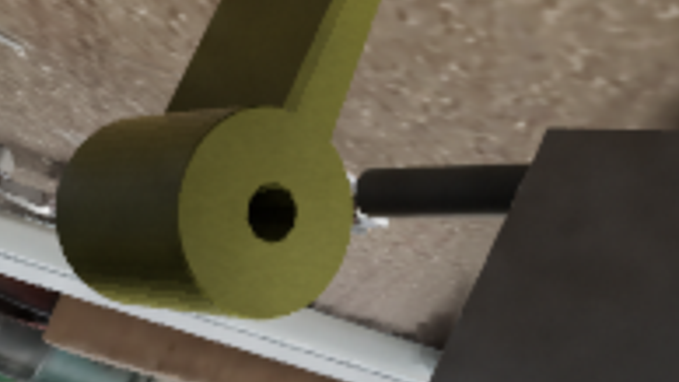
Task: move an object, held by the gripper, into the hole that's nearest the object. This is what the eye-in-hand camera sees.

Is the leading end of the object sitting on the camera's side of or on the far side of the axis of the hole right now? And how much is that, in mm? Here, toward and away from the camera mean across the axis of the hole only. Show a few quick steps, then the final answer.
Leading end at (369, 193), hole at (272, 212)
Gap along the axis ≈ 14.1 mm
Pushed straight in, it lands at (289, 193)
Its miss has a component of 17.2 px away from the camera
Scale that way ≈ 6.77 px/mm
Offset = 17.2 / 6.77 = 2.5 mm
=> 2.5 mm to the far side
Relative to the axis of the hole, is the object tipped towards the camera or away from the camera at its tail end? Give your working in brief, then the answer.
If it were straight, the object would be seen about 42° from end-on
It's seen about 50° from end-on
Its tail end leans 50 - 42 = 8° away from the camera, so its leading end points towards the camera
=> away
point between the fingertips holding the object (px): (677, 216)
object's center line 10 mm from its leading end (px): (440, 192)
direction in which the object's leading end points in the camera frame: [-0.85, 0.02, 0.52]
